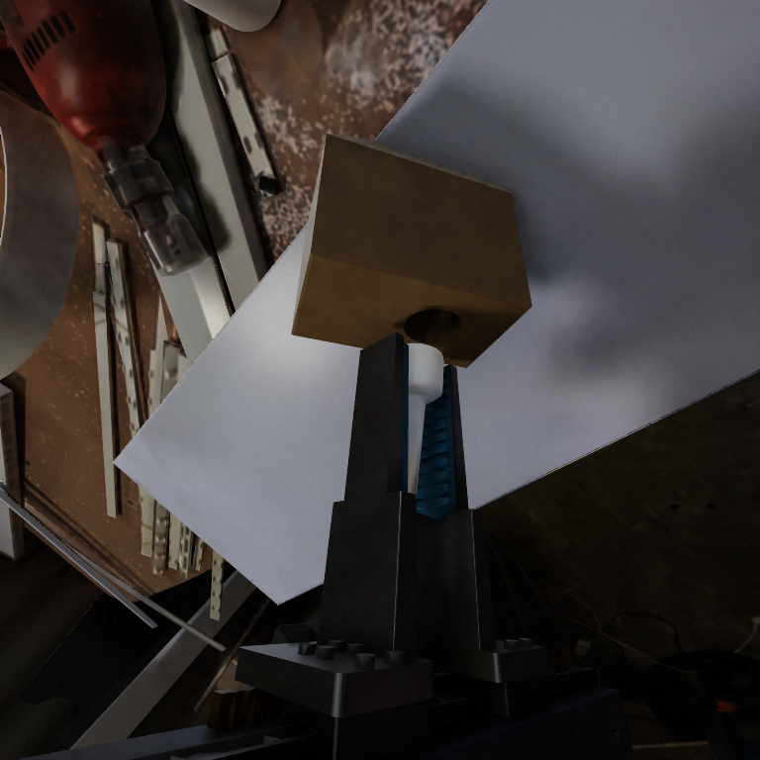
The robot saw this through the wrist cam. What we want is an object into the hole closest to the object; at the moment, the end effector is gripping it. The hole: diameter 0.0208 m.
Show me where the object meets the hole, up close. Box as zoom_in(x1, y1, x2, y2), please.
zoom_in(250, 240, 540, 530)
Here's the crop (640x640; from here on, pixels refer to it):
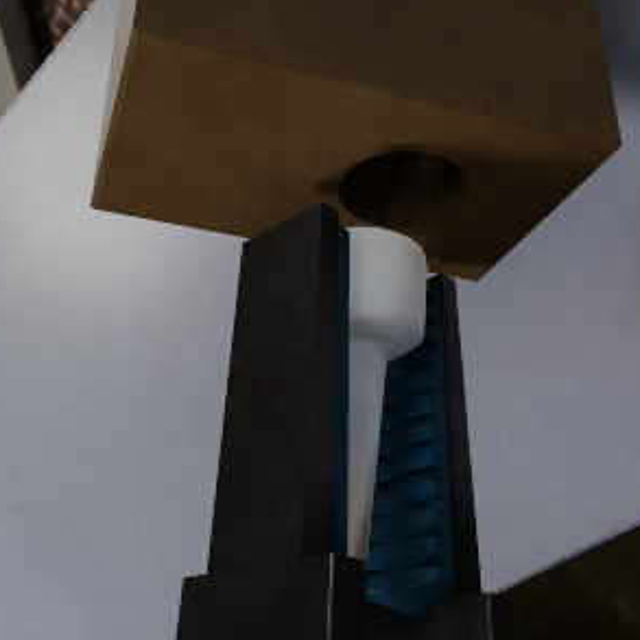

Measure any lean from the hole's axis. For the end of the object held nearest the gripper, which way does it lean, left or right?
left

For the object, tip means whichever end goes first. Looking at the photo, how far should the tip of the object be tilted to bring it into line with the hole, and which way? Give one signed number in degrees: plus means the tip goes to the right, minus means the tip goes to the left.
-3°

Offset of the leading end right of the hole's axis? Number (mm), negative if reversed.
-6.5

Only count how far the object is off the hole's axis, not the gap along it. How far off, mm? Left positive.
6.5 mm

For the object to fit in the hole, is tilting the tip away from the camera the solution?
Yes

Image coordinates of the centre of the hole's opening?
[402, 191]

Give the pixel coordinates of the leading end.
[363, 257]

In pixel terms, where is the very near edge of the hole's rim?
[402, 151]

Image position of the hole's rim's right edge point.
[469, 188]

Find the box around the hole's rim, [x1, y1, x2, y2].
[337, 151, 468, 226]

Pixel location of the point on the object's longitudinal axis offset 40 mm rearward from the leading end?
[351, 514]

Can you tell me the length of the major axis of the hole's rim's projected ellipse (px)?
131 px

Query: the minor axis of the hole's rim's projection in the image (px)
74 px

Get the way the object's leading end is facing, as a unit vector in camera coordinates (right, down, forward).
[0.08, -0.91, 0.41]

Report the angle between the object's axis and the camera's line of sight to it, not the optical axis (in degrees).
62°

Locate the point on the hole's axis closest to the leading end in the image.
[405, 254]

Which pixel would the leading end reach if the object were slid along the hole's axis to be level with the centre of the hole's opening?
[362, 193]

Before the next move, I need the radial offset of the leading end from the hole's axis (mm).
6.5 mm
